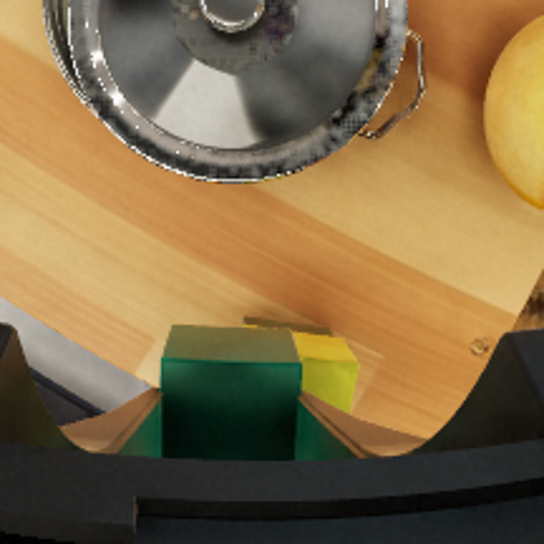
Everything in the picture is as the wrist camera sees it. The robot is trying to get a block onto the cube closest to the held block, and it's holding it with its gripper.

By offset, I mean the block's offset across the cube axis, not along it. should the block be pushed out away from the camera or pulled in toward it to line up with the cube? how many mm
pushed out away from the camera, 11 mm

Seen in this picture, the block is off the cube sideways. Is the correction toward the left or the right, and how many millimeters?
Toward the right, 15 mm

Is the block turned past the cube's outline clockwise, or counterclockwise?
counterclockwise

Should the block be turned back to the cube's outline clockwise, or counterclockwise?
clockwise
